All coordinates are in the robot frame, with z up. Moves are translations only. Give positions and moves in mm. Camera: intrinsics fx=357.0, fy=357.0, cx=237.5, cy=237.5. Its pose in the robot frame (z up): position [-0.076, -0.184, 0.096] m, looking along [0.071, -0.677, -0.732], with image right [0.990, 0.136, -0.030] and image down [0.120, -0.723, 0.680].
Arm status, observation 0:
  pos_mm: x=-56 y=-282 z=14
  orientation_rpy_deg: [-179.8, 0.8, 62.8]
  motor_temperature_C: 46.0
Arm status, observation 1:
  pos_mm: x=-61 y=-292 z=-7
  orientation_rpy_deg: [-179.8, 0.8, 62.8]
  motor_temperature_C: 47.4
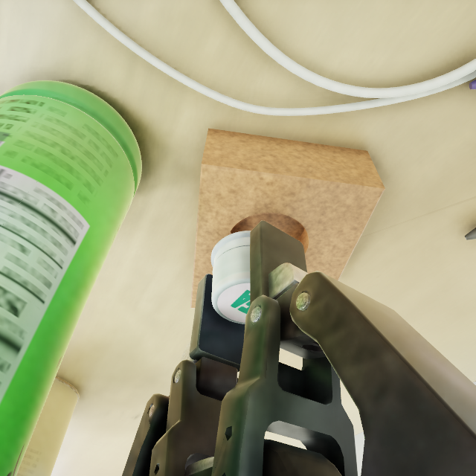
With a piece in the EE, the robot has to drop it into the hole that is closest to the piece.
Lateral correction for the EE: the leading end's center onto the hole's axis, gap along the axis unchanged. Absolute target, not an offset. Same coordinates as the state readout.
x=-52 y=-297 z=-7
